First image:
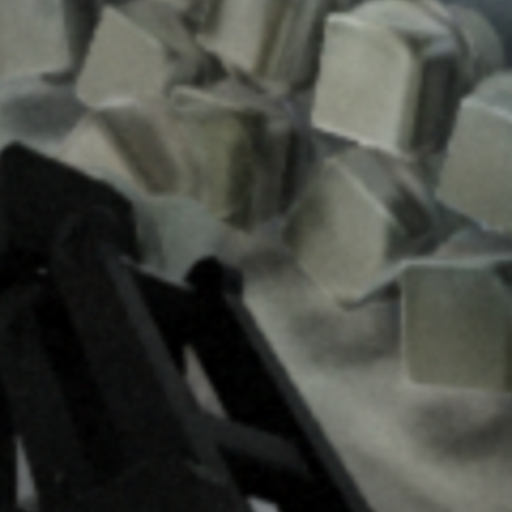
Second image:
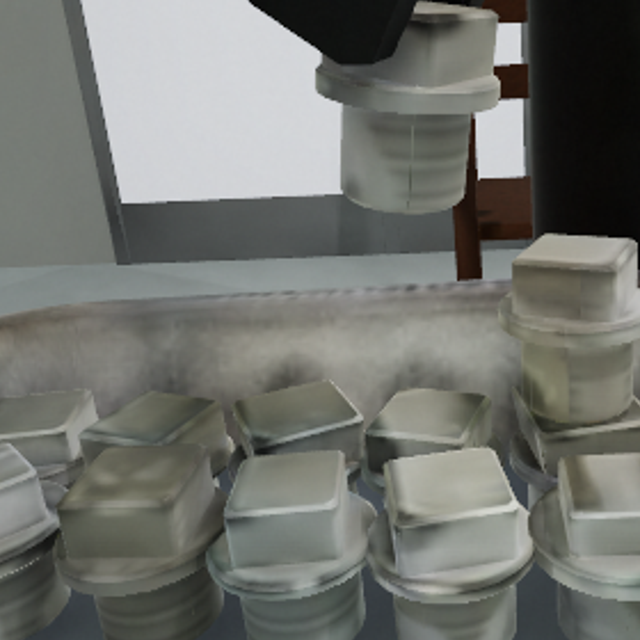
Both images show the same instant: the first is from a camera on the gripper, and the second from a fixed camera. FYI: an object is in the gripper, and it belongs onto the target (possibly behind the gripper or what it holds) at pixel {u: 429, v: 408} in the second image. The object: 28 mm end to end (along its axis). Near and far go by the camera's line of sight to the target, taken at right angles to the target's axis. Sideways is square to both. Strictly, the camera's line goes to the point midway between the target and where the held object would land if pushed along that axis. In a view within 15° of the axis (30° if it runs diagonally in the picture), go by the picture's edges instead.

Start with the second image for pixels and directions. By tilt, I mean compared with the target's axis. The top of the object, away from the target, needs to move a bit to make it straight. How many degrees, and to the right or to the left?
7° to the left
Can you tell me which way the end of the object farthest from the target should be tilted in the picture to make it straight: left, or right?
Left
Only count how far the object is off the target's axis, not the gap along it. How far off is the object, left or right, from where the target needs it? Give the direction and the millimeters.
1.8 mm left
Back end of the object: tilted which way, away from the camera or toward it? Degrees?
Toward the camera, 6°
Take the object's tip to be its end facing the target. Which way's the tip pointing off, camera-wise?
Away from the camera.
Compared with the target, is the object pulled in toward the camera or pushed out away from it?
Pulled in
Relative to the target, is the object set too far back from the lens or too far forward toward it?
Too far forward toward the lens, 4.4 mm.
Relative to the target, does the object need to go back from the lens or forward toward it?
Back from the lens, 4.4 mm.
